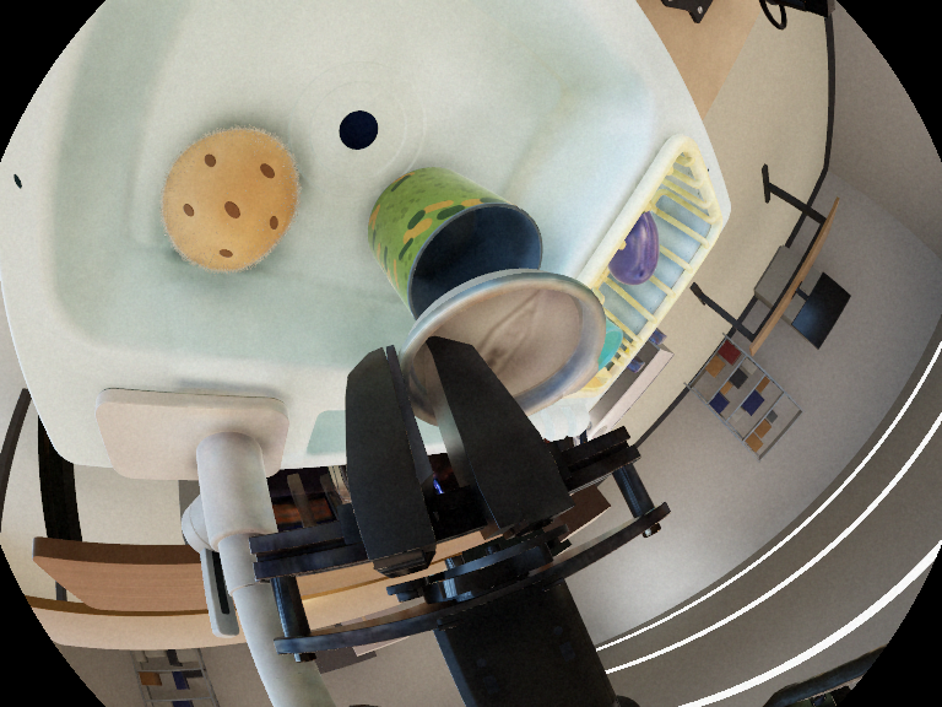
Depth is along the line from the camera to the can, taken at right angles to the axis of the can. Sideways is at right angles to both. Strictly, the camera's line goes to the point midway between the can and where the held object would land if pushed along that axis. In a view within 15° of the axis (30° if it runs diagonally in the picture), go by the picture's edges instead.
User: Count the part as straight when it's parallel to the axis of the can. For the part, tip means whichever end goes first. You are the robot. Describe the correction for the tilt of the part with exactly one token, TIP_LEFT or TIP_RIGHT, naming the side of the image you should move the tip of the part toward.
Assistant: TIP_LEFT
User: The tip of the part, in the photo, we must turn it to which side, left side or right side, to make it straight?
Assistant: left
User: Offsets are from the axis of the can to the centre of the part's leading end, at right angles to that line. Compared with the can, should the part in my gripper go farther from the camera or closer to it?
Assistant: It should go farther from the camera.
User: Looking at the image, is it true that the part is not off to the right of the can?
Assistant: Yes
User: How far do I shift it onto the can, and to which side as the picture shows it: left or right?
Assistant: 12.3 mm to the right
